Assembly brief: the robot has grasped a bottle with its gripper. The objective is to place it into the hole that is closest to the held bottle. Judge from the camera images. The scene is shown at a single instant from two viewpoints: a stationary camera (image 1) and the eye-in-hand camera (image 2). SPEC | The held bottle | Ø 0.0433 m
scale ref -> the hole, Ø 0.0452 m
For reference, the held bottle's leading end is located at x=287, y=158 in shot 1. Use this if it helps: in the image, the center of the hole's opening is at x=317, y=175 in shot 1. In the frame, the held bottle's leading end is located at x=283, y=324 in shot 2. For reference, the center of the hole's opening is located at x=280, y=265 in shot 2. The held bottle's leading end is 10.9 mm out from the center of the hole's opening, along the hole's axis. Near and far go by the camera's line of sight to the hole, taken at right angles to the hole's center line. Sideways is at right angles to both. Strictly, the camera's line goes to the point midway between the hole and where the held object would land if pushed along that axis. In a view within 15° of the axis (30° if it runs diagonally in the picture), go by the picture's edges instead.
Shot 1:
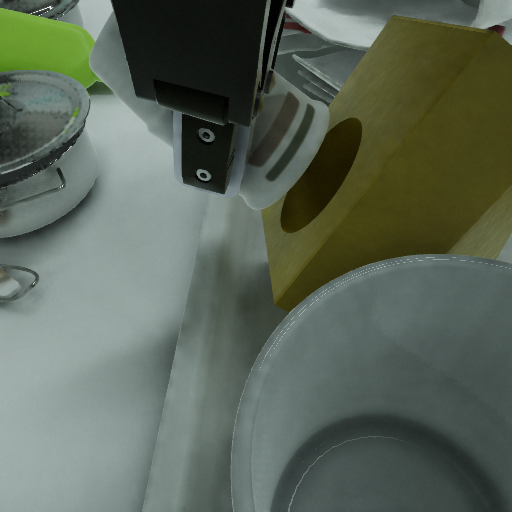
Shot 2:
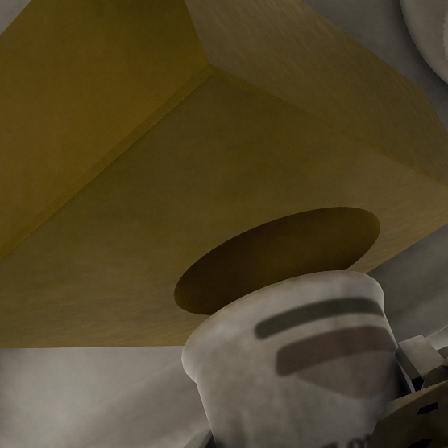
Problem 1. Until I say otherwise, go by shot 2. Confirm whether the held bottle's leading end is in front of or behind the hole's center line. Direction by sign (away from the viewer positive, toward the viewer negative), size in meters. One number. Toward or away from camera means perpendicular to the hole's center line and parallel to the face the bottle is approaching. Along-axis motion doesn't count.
0.0043
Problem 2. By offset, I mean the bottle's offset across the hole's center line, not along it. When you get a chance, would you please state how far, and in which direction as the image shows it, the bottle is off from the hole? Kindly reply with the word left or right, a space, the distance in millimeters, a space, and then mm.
left 3.8 mm
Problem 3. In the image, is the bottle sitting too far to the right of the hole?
No
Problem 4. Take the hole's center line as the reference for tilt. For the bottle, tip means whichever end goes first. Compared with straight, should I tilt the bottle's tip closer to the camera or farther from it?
Closer to the camera.
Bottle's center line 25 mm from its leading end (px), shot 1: x=230, y=115
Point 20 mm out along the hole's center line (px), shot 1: x=270, y=145
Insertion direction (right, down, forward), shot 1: [0.84, 0.45, 0.31]
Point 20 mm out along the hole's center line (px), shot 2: x=314, y=354
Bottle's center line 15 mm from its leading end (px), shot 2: x=308, y=391
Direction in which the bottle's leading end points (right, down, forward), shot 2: [-0.36, -0.81, 0.47]
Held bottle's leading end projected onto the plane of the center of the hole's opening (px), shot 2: x=266, y=278
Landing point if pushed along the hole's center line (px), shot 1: x=312, y=173
